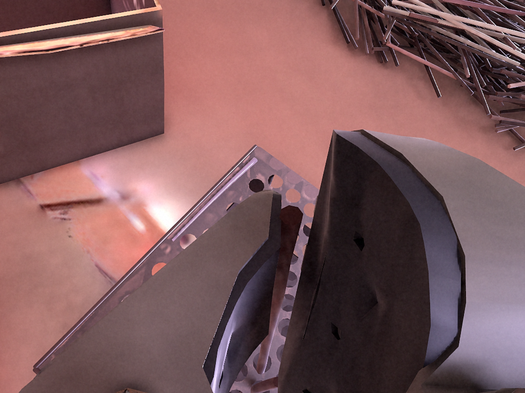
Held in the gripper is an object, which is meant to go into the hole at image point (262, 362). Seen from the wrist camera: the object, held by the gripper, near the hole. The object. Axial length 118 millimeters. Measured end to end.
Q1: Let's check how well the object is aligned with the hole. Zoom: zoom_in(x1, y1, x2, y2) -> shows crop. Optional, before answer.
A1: zoom_in(220, 293, 320, 393)
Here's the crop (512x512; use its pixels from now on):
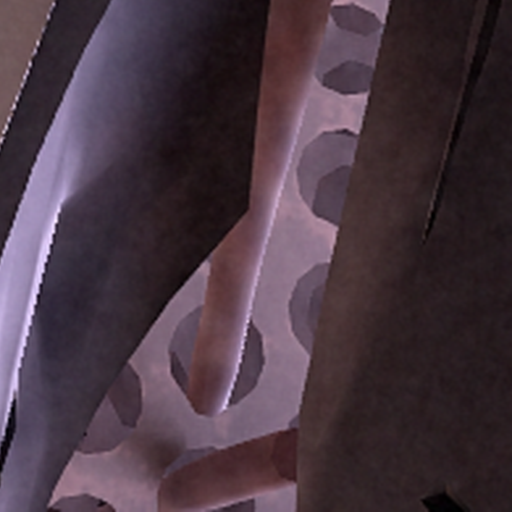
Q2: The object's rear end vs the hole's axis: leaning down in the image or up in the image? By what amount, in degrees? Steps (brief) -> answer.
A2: Leading end at [208, 394]
50 mm back along its center line: [243, 219]
If it were straight, that would be at [354, 336]
The difference has a component of 116.5 px up in the image
At about 18.93 px/mm, that's 116.5 / 18.93 = 6.2 mm
Its rear end leans asin(6.2 / 50) = 7° that way, so its leading end points down in the image
=> 7 deg up
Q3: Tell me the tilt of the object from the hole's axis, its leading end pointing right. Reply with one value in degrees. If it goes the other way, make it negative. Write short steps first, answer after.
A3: Leading end at [208, 394]
50 mm back along its center line: [243, 219]
If it were straight, that would be at [354, 336]
The difference has a component of 107.1 px left
At about 17.5 px/mm, that's 107.1 / 17.5 = 6.1 mm
Its rear end leans asin(6.1 / 50) = 7° that way, so its leading end points right
=> 7
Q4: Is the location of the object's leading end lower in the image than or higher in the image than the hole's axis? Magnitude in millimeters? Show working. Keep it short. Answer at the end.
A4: Leading end at [208, 394], hole at [217, 355]
Gap along the axis ≈ 11.4 mm
Pushed straight in, it lands at [185, 403]
Its miss has a component of 48.5 px down in the image
Scale that way ≈ 13.22 px/mm
Offset = 48.5 / 13.22 = 3.7 mm
=> 3.7 mm lower
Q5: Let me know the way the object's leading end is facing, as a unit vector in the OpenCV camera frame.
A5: [-0.04, 0.55, 0.83]
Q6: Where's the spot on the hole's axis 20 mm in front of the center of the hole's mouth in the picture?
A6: [262, 333]
